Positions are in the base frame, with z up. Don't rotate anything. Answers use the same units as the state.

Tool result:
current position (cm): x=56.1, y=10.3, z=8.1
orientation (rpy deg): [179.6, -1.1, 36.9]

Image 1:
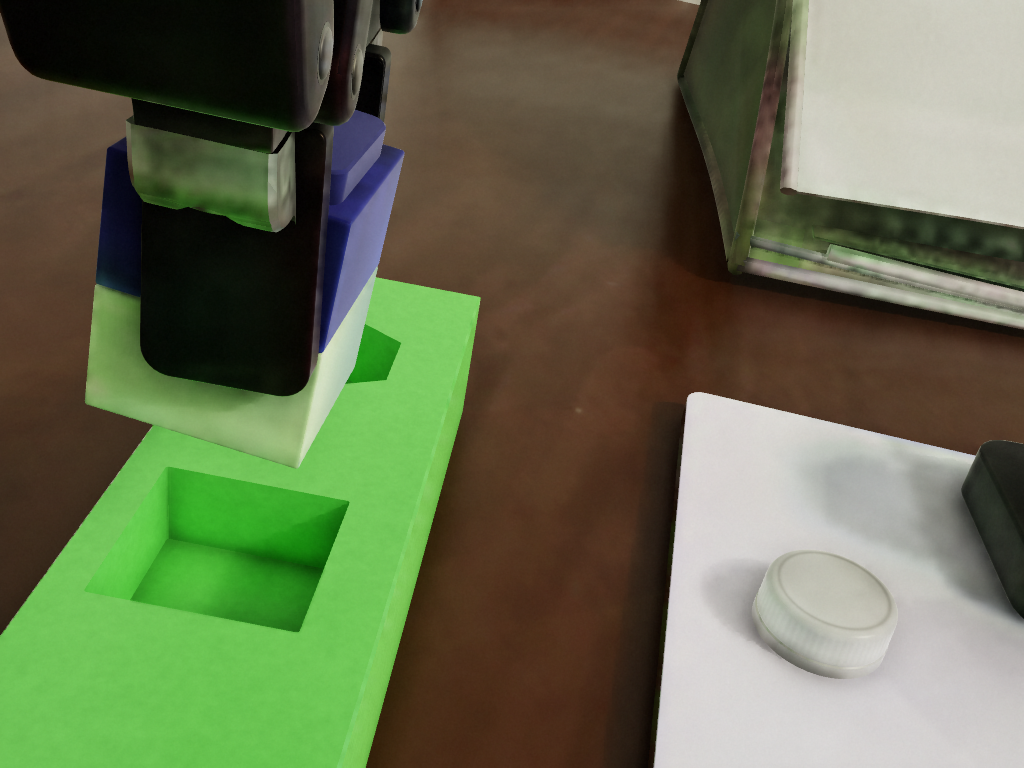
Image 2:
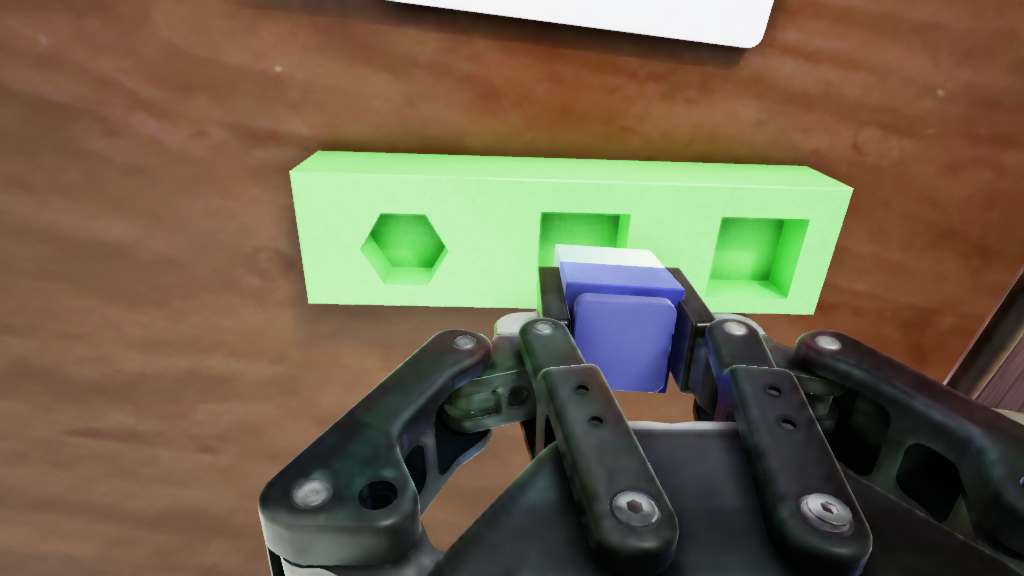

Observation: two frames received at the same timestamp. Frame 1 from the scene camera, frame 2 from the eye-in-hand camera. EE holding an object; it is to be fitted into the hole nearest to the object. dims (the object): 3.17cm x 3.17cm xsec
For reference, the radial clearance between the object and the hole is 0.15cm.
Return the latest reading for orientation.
[179.6, -1.1, 36.9]

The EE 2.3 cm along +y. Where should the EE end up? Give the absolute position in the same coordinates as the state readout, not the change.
x=56.1, y=12.6, z=8.1
